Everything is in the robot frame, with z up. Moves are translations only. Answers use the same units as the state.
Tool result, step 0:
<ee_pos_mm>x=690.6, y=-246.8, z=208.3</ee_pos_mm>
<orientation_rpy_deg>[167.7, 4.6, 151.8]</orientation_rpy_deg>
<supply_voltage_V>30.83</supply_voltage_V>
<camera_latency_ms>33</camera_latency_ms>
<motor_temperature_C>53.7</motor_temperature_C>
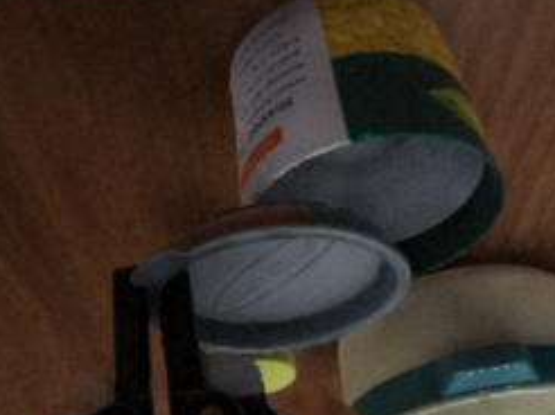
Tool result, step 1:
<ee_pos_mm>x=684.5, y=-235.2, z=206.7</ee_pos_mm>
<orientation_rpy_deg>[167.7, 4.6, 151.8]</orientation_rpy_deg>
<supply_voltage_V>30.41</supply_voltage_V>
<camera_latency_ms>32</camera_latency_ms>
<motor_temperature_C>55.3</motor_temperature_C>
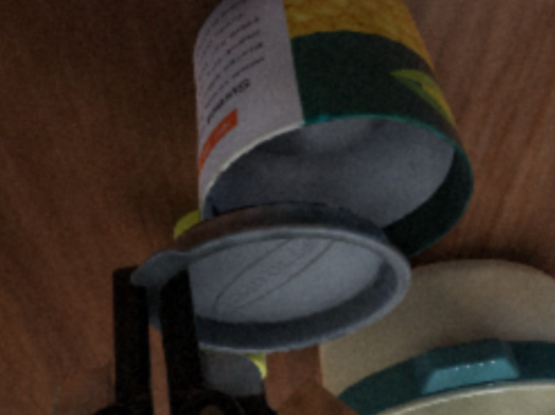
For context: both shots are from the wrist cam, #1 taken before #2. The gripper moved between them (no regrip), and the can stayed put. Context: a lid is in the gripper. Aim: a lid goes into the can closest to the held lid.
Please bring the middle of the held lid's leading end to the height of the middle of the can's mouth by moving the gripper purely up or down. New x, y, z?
x=684.5, y=-235.2, z=203.6
